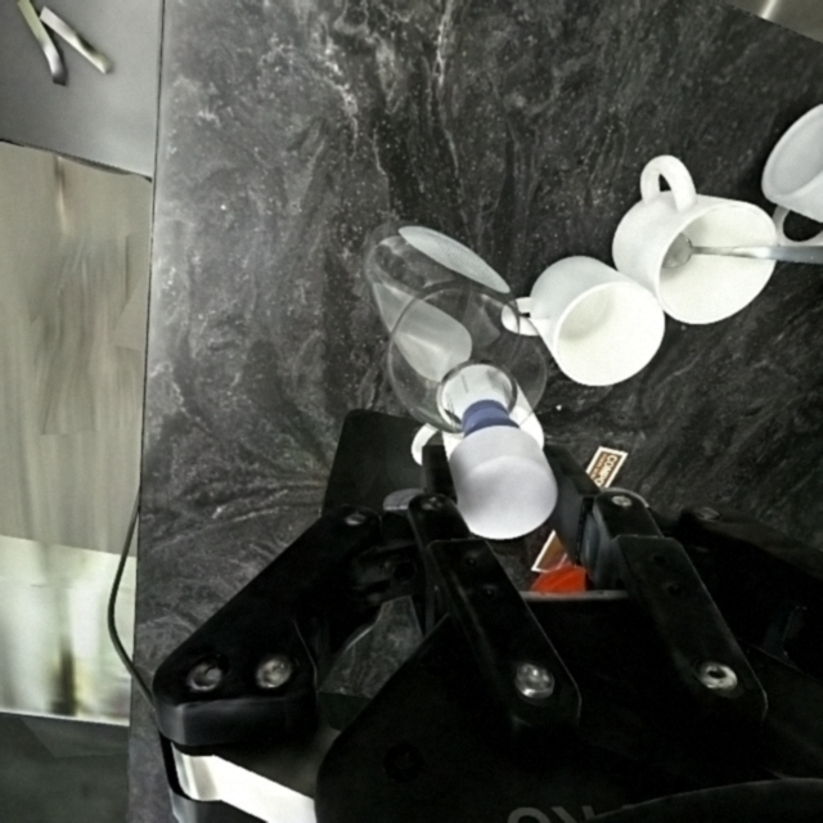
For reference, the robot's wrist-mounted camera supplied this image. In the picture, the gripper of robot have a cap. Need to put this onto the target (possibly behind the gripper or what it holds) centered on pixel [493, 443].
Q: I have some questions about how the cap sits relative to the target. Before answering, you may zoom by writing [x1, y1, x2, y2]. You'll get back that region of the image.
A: [440, 400, 580, 540]
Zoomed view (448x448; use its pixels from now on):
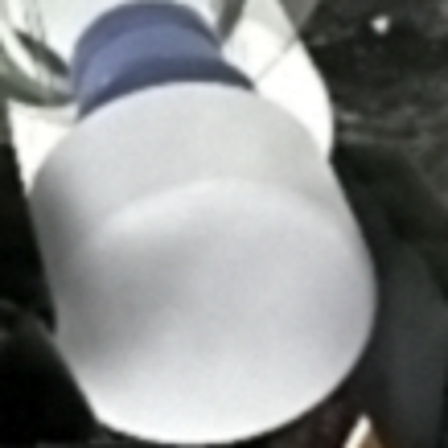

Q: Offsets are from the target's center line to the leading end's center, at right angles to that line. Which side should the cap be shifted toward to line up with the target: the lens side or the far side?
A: the lens side

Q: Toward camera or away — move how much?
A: 3.3 mm toward the camera.

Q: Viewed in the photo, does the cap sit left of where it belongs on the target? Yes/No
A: Yes

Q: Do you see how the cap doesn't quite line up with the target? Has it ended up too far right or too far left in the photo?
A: It's ended up too far left.

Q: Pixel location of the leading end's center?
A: (177, 214)

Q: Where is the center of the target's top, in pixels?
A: (170, 139)

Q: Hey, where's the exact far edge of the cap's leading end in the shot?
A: (214, 328)

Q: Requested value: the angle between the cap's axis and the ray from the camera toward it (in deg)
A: 38 degrees

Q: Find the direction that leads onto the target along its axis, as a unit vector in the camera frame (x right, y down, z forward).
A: [-0.04, -0.50, 0.87]

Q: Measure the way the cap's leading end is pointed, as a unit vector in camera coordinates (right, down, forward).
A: [-0.05, -0.49, 0.87]

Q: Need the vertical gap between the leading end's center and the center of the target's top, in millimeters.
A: 8.4 mm

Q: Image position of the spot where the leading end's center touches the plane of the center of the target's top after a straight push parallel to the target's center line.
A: (163, 168)

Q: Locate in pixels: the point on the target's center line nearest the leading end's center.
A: (185, 185)
